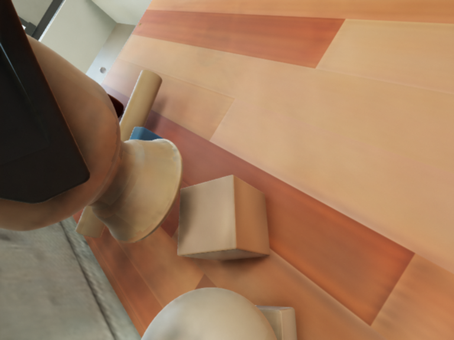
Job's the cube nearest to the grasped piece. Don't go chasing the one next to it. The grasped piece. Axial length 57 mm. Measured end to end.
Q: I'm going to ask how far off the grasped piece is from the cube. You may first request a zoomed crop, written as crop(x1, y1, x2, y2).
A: crop(50, 90, 300, 340)
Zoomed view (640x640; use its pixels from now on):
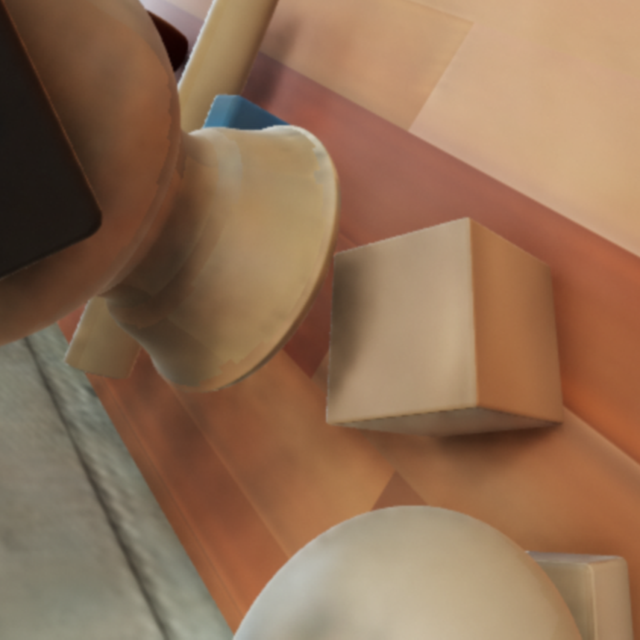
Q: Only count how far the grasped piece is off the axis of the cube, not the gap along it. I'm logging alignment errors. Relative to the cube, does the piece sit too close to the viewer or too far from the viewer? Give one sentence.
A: It sits too far from the viewer.
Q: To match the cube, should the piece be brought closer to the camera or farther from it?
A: Closer
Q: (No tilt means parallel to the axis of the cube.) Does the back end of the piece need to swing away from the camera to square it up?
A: No
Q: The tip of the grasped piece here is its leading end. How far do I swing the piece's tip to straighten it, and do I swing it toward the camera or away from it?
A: 4.4°, away from the camera
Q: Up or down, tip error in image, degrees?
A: Down 2.9°
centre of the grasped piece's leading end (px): [245, 255]
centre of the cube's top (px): [396, 320]
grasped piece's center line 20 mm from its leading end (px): [120, 202]
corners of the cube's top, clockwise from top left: [334, 250], [471, 214], [475, 409], [323, 423]
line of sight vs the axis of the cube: 39.7 degrees
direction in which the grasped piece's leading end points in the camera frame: [0.58, 0.39, 0.71]
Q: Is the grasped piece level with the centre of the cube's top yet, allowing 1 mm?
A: no
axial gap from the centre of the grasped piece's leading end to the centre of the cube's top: 20 mm
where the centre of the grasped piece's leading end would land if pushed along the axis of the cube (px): [335, 286]
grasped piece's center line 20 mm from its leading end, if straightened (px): [122, 211]
